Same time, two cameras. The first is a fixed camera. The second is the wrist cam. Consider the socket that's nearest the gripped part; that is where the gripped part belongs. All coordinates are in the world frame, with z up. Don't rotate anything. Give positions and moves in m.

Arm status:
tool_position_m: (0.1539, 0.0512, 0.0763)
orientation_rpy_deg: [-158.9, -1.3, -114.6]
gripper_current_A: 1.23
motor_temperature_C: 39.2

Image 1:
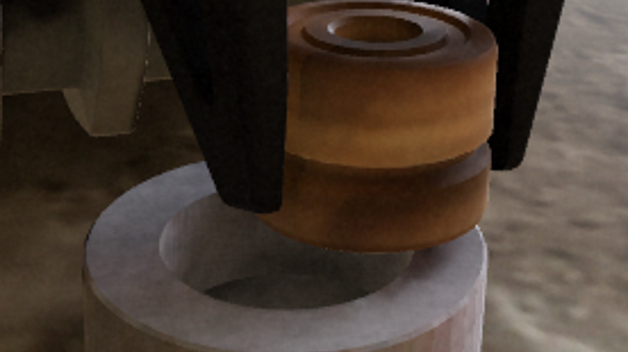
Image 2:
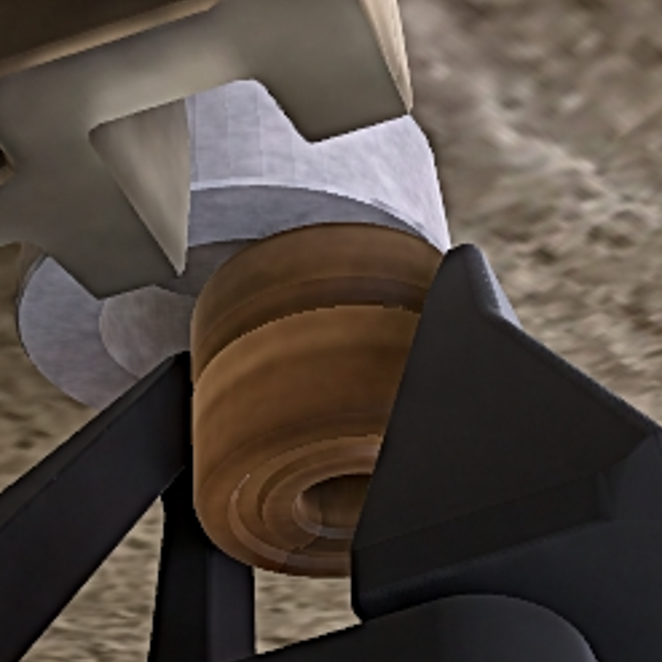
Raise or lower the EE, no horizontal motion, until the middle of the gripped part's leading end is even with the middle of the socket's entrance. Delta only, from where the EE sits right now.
(0.0000, 0.0000, -0.0027)

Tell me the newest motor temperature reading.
39.2 C

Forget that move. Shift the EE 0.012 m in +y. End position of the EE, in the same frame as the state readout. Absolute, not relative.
(0.1539, 0.0632, 0.0763)
